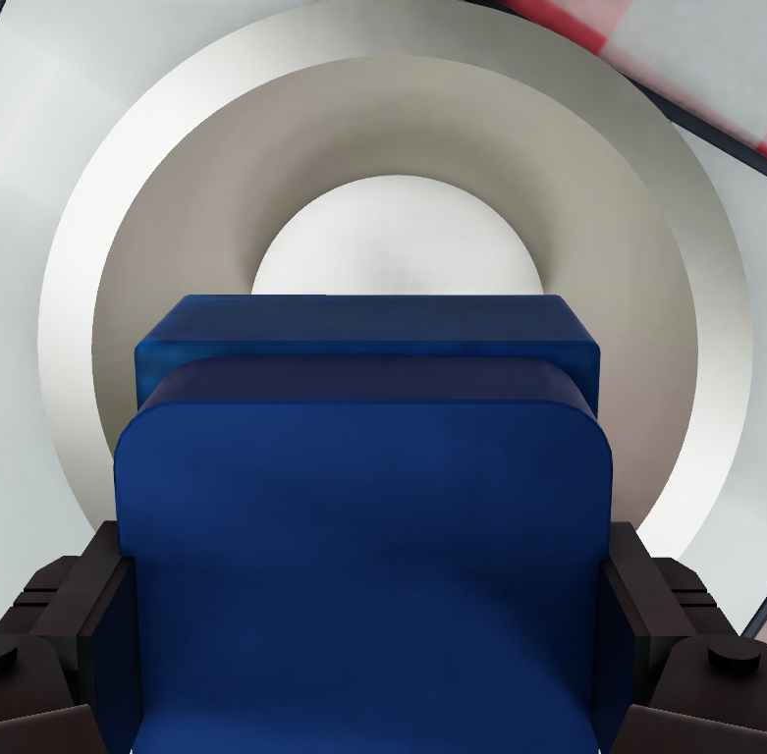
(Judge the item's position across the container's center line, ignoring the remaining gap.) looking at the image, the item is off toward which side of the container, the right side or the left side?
the left side
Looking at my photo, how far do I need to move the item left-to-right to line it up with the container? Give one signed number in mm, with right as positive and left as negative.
+3.0 mm
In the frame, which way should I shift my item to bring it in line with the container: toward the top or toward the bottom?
top
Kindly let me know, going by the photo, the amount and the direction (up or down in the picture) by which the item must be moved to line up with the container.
Up, 13.1 mm
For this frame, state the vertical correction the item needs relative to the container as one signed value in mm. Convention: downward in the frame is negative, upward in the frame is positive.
+13.1 mm
